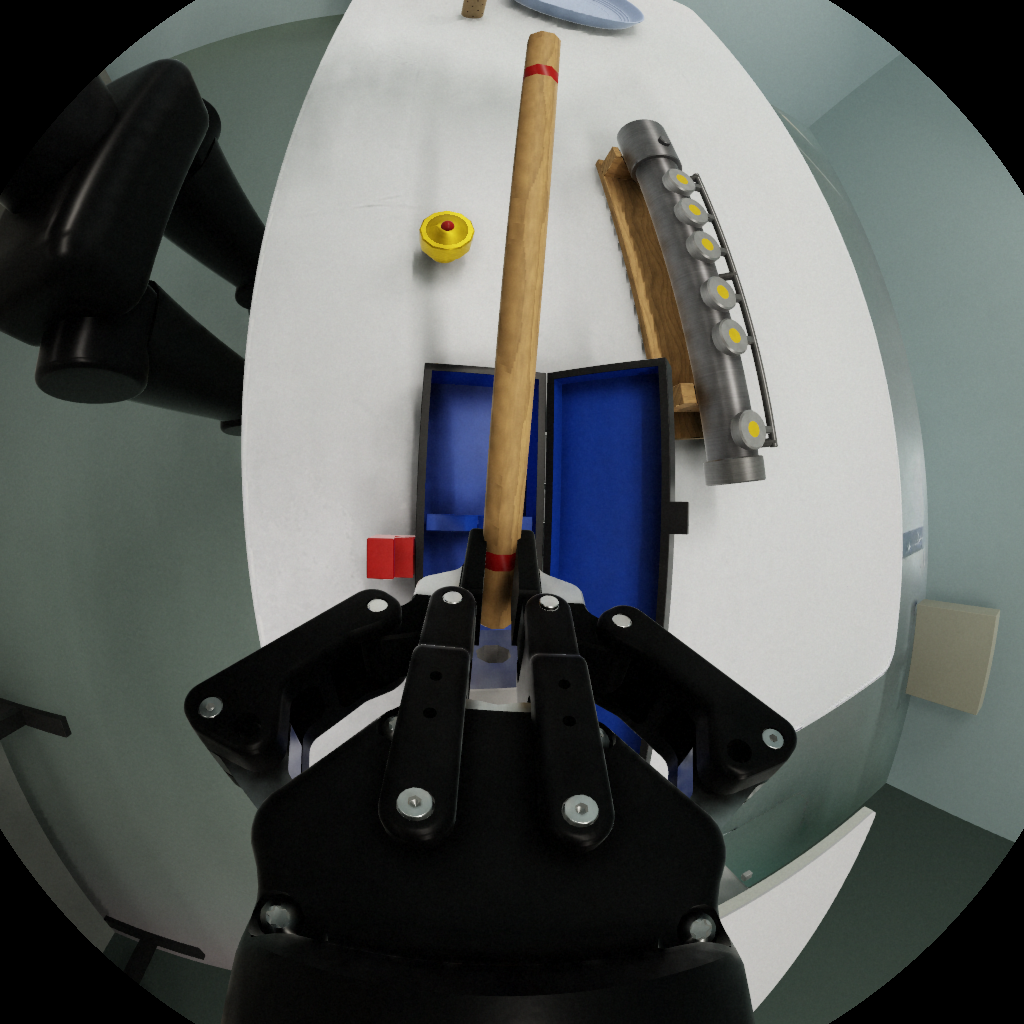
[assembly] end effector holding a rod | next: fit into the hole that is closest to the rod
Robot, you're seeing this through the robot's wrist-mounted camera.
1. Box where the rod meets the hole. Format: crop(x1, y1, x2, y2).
crop(420, 520, 610, 710)
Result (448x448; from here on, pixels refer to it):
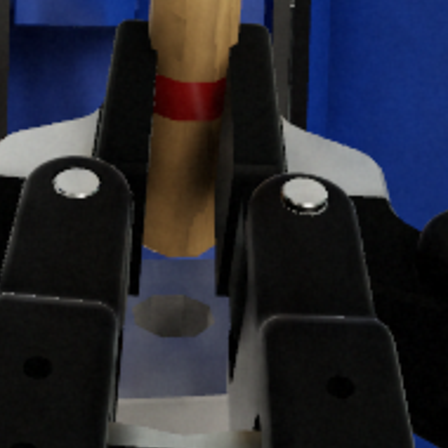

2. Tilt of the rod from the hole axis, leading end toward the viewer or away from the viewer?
away

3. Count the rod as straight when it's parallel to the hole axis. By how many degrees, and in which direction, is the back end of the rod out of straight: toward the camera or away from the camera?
3.5°, toward the camera

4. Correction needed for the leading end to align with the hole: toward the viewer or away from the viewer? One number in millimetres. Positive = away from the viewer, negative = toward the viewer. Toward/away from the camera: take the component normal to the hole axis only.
4

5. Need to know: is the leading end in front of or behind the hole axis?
in front

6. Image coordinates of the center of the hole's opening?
(173, 315)

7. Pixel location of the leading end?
(177, 239)

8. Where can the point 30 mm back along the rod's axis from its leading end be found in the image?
(190, 59)

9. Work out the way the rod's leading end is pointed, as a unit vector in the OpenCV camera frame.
[-0.08, 0.96, 0.28]

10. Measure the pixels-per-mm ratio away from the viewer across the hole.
3.2

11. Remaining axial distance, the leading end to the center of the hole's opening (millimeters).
17 mm

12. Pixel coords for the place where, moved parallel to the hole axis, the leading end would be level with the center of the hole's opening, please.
(171, 328)

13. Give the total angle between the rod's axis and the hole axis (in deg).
3.6 deg
